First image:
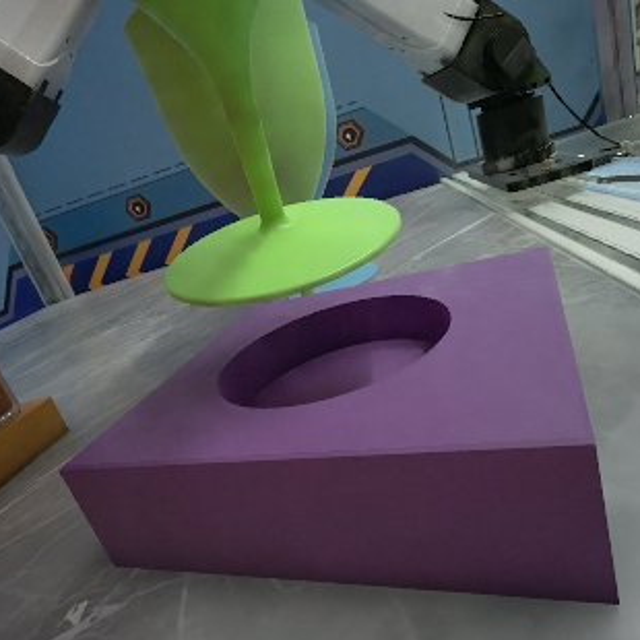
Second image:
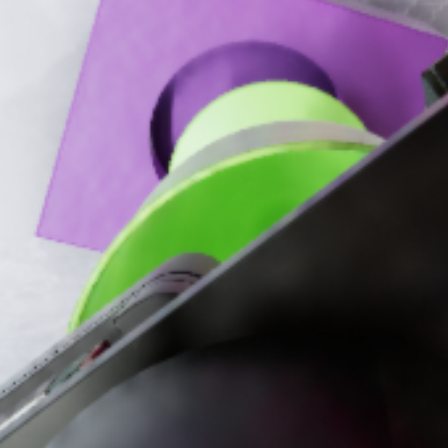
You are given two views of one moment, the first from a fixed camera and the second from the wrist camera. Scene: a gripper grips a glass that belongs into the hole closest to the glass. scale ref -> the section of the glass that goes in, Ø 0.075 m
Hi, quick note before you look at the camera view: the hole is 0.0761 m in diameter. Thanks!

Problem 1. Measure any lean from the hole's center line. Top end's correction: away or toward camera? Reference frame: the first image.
away
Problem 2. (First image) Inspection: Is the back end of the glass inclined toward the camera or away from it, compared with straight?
The back end is inclined 11.0° toward the camera.
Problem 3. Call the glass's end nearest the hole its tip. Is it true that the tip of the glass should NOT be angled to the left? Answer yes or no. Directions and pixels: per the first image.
yes
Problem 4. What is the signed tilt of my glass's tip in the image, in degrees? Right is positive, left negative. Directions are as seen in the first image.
-2.5°
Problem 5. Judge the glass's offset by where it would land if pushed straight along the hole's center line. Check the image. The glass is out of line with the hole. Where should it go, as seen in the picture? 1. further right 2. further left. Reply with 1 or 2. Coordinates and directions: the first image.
1
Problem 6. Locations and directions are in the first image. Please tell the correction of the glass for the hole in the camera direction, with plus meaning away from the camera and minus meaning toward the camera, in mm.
-8.3 mm
